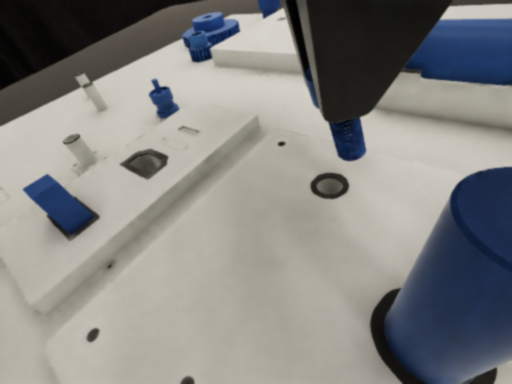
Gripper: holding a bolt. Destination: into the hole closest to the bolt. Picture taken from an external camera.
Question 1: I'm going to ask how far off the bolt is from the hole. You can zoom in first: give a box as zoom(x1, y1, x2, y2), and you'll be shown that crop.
zoom(300, 100, 410, 210)
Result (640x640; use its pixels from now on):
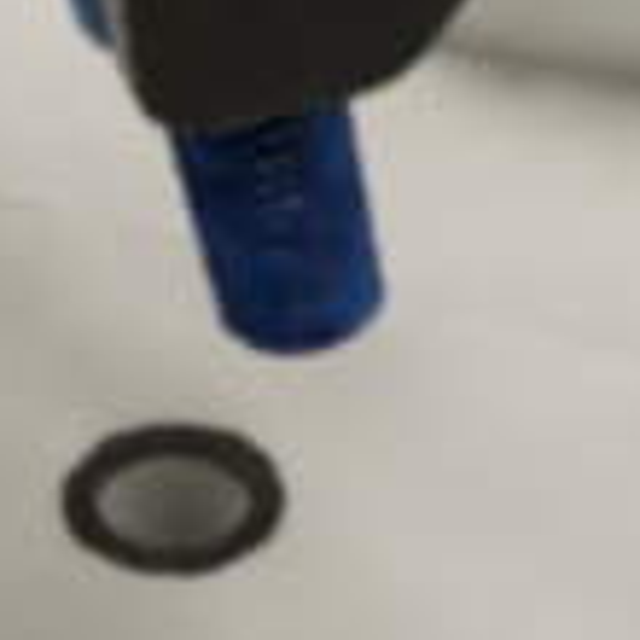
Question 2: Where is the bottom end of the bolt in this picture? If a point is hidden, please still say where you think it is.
(300, 302)
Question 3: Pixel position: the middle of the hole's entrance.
(172, 495)
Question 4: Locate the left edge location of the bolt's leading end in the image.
(219, 314)
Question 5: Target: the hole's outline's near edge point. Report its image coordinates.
(167, 550)
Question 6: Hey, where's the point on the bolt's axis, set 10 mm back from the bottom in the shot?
(265, 155)
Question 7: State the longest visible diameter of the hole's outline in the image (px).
155 px
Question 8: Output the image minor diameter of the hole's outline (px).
104 px
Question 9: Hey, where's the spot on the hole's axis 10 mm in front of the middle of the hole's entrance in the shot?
(176, 366)
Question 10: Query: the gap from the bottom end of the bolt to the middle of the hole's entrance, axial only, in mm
13 mm
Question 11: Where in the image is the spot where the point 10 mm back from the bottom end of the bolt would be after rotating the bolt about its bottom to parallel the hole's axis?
(317, 137)
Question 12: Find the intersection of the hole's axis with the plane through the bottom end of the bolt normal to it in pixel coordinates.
(177, 326)
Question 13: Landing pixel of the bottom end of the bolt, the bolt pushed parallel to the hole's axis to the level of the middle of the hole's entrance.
(283, 475)
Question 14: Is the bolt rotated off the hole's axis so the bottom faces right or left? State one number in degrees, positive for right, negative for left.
13
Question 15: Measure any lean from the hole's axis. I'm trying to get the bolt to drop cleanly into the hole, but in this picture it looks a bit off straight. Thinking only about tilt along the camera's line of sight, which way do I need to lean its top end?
Away from the camera
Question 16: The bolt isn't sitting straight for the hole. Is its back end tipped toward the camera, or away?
Toward
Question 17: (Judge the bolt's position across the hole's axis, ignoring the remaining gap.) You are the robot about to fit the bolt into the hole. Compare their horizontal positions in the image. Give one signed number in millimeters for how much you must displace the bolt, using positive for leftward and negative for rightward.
+6 mm
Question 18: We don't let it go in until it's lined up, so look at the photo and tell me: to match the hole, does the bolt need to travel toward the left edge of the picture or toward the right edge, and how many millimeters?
Toward the left edge, 6 mm
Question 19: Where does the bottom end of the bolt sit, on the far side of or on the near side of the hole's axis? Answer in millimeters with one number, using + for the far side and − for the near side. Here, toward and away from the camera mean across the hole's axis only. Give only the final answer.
2
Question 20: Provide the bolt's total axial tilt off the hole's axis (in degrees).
15°
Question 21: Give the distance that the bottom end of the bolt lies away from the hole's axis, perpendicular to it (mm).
7 mm
